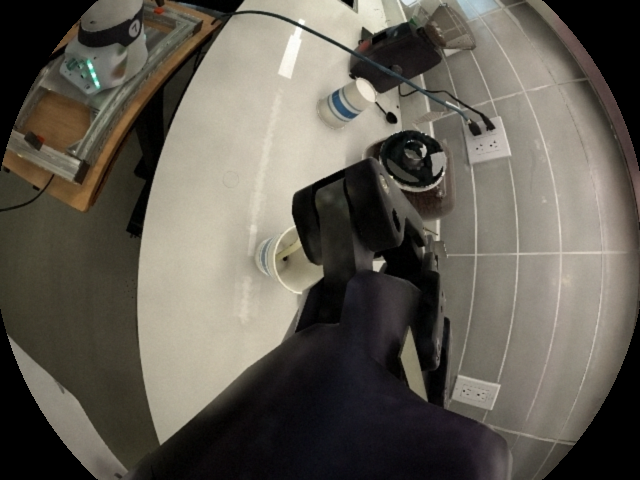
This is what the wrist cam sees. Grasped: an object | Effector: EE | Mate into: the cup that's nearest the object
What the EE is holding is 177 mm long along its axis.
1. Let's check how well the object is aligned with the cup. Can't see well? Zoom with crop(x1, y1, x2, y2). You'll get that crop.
crop(230, 190, 370, 330)
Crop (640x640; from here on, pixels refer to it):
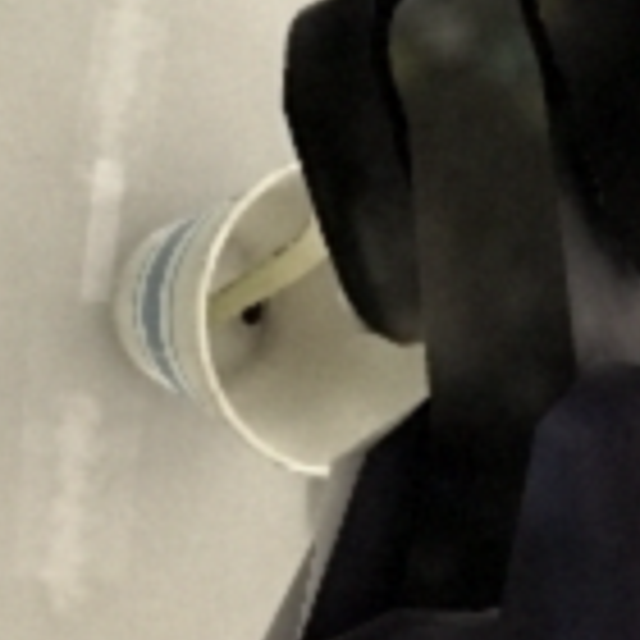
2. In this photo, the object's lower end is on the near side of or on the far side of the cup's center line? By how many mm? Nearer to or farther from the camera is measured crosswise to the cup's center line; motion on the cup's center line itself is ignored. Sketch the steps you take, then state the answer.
Leading end at (347, 313), cup at (347, 316)
Gap along the axis ≈ 1.2 mm
Pushed straight in, it lands at (344, 312)
Its miss has a component of 3.1 px to the near side
Scale that way ≈ 3.16 px/mm
Offset = 3.1 / 3.16 = 1.0 mm
Final answer: near side, 1.0 mm
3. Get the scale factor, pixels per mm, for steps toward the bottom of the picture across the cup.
3.7
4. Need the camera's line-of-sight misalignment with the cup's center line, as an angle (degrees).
31 deg
